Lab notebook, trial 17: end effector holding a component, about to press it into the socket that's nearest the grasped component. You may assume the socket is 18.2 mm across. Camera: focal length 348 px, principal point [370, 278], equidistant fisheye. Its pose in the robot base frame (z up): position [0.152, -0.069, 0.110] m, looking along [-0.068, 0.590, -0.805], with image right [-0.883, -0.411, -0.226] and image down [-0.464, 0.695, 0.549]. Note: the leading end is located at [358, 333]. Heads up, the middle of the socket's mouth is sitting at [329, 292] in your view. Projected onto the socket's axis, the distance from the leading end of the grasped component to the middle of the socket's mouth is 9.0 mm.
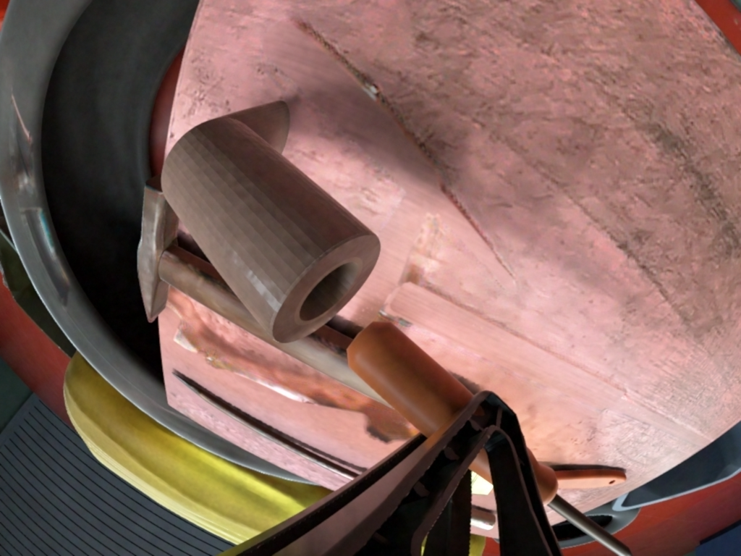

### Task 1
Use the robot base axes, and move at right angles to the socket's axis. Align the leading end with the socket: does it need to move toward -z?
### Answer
no

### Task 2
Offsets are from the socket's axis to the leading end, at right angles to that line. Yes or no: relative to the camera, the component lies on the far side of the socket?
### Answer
Yes

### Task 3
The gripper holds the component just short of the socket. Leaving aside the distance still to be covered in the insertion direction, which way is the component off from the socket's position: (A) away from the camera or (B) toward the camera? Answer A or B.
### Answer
A

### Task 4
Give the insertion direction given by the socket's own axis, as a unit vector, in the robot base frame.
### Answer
[0.90, 0.00, -0.43]

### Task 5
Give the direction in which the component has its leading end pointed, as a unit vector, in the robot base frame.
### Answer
[0.96, -0.13, -0.25]

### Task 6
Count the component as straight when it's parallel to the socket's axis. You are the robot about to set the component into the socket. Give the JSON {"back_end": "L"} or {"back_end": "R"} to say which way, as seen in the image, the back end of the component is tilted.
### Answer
{"back_end": "R"}

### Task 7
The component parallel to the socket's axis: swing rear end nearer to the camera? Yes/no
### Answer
yes

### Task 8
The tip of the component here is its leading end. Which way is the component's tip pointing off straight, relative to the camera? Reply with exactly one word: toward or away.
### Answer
toward
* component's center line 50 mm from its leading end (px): [490, 448]
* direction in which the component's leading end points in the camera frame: [-0.74, -0.67, 0.06]
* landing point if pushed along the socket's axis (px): [334, 310]
